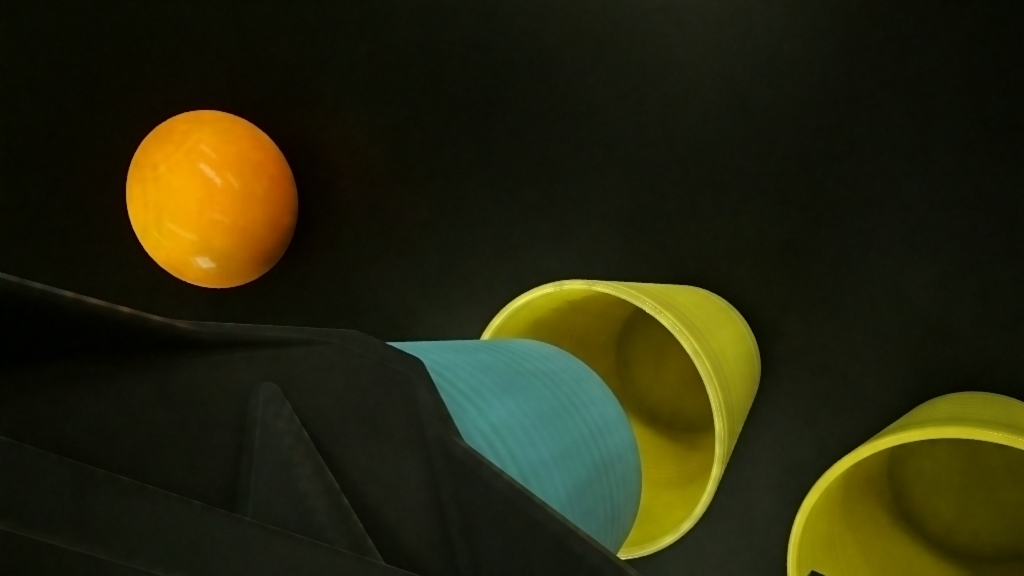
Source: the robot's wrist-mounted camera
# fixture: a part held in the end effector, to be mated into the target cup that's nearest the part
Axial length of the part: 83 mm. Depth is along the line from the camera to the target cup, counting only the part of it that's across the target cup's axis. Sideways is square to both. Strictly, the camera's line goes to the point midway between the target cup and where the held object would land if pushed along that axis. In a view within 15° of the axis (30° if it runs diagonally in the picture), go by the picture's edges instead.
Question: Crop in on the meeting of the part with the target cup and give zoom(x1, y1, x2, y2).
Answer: zoom(400, 36, 940, 576)
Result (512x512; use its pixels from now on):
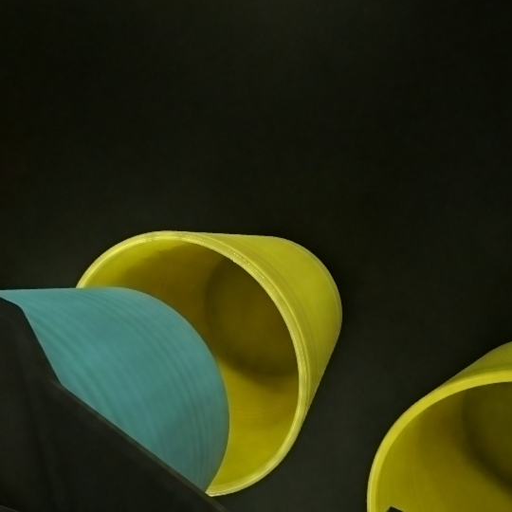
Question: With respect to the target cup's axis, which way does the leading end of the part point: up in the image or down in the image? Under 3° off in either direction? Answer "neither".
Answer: neither
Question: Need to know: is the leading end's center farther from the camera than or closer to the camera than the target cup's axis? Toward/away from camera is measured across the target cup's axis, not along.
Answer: Closer
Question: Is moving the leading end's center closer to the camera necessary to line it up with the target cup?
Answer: No
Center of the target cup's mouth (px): (174, 365)
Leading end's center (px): (124, 399)
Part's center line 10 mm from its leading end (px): (102, 412)
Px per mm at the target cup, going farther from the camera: 3.0
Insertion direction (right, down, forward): [0.51, -0.13, 0.85]
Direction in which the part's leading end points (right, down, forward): [0.52, -0.11, 0.85]
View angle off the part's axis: 35°
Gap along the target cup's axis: 4.1 cm
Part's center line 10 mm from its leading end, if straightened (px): (103, 413)
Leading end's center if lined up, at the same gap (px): (100, 410)
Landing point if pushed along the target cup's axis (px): (195, 356)
